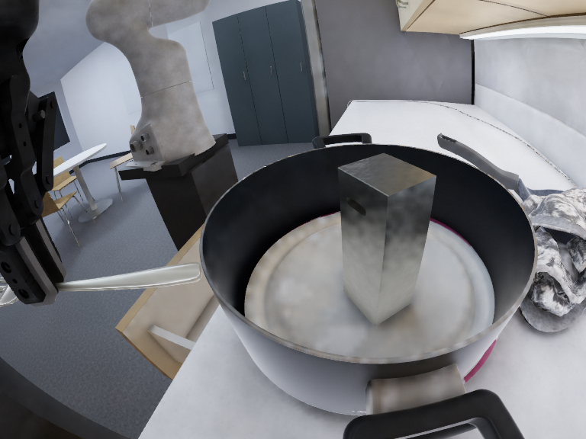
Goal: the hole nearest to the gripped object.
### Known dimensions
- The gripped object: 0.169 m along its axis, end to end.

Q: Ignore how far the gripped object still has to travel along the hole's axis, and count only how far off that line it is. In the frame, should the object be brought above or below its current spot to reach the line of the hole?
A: Above
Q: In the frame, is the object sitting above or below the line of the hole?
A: Below
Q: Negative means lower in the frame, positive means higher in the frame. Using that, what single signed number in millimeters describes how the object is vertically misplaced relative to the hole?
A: -1.1 mm
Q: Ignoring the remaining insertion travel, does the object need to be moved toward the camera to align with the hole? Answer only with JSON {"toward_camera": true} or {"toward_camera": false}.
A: {"toward_camera": true}
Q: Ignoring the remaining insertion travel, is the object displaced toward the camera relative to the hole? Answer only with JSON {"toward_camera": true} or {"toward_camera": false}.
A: {"toward_camera": false}
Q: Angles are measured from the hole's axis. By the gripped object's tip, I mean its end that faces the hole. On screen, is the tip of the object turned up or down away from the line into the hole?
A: down
